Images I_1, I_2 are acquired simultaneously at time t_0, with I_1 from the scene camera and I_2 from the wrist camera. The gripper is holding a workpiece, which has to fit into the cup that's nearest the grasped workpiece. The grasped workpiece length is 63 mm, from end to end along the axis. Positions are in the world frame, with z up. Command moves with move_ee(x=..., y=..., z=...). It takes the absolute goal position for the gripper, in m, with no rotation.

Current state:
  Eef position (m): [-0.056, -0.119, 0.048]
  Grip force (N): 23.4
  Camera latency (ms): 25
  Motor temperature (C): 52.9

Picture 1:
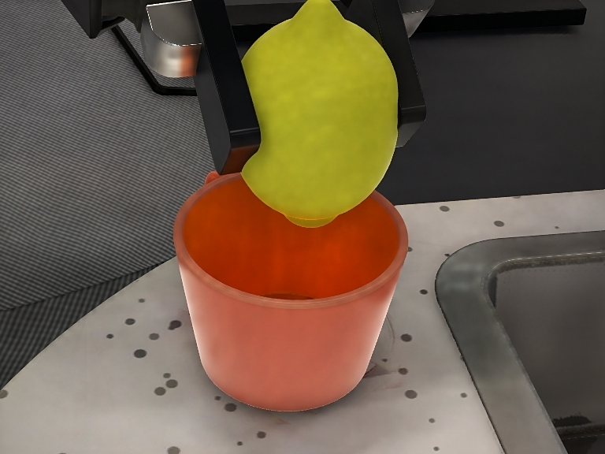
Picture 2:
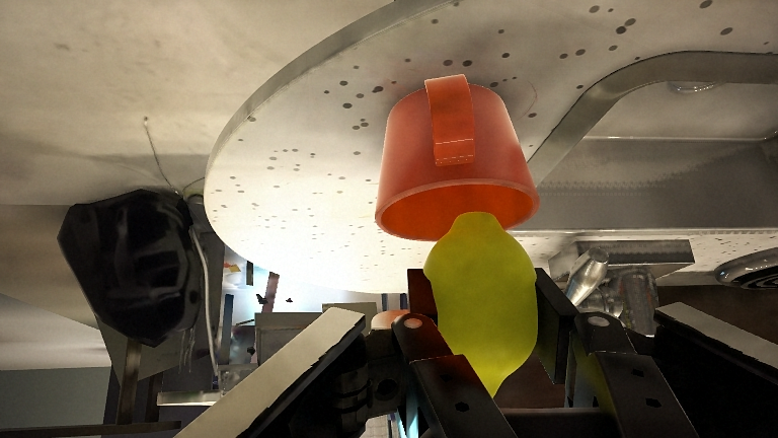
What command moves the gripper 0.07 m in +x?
move_ee(x=0.014, y=-0.119, z=0.048)
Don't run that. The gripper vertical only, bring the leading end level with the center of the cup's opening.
move_ee(x=-0.056, y=-0.119, z=0.048)
